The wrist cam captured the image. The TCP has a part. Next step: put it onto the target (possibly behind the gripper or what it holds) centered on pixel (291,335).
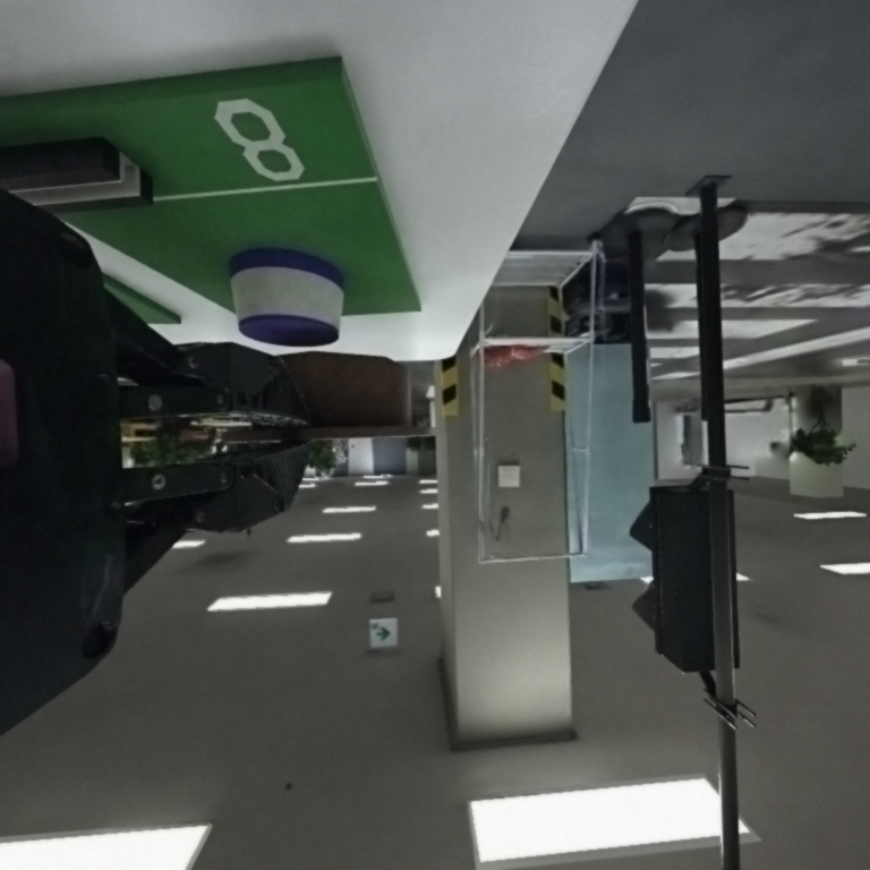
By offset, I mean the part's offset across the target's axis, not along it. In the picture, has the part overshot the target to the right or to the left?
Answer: It has overshot to the right.
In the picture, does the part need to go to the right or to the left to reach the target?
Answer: It needs to go to the left.
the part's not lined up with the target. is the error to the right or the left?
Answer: to the right
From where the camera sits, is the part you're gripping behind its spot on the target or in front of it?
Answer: Behind
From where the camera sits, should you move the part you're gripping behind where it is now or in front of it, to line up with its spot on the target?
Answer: In front
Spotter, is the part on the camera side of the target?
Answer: No
